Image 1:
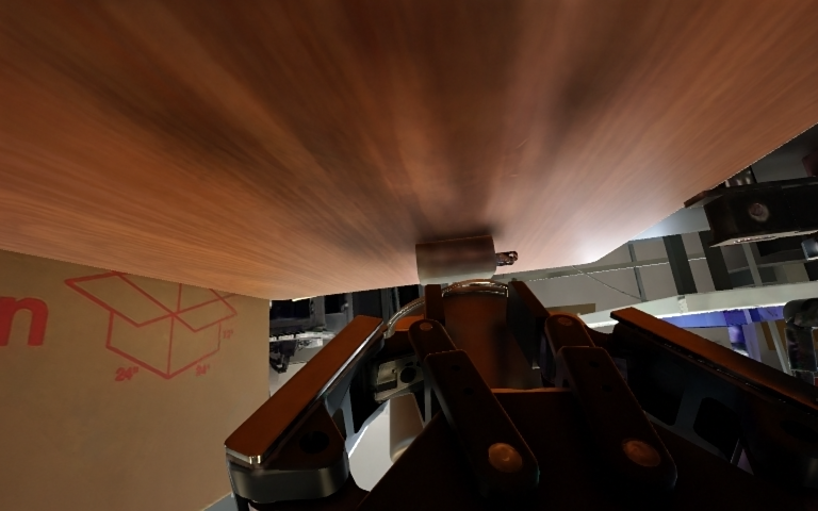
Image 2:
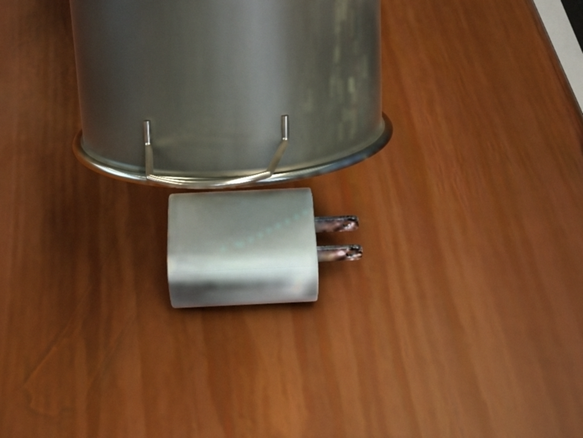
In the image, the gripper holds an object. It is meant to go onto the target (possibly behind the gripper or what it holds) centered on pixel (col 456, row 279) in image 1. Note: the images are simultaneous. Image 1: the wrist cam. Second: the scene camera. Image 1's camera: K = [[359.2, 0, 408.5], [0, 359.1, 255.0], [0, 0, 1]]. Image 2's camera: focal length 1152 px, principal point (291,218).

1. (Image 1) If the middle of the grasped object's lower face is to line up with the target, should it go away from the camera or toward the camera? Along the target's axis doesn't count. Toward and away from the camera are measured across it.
Away
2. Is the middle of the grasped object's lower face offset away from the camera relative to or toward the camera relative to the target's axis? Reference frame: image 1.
Toward
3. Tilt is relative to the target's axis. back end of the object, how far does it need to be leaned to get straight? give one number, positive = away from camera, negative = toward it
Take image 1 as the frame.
+28°
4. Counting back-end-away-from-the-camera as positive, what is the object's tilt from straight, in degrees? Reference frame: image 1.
-28 degrees
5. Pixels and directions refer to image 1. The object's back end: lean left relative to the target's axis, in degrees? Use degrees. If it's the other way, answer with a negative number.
-1
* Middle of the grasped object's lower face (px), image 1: (463,333)
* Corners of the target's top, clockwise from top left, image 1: (417,279), (497,270), (491,279), (420,286)
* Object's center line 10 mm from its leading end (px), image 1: (465,348)
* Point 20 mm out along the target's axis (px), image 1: (460,310)
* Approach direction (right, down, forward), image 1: [-0.09, -0.97, 0.24]
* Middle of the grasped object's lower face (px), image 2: (234,136)
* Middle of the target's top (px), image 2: (240,223)
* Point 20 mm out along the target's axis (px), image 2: (237,180)
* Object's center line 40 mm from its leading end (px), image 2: (226,4)
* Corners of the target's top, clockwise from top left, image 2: (167,192), (311,186), (317,255), (165,262)
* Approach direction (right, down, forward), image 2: [0.01, 0.67, 0.74]
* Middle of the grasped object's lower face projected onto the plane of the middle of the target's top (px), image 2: (239,212)
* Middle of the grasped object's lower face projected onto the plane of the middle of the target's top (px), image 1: (456,278)
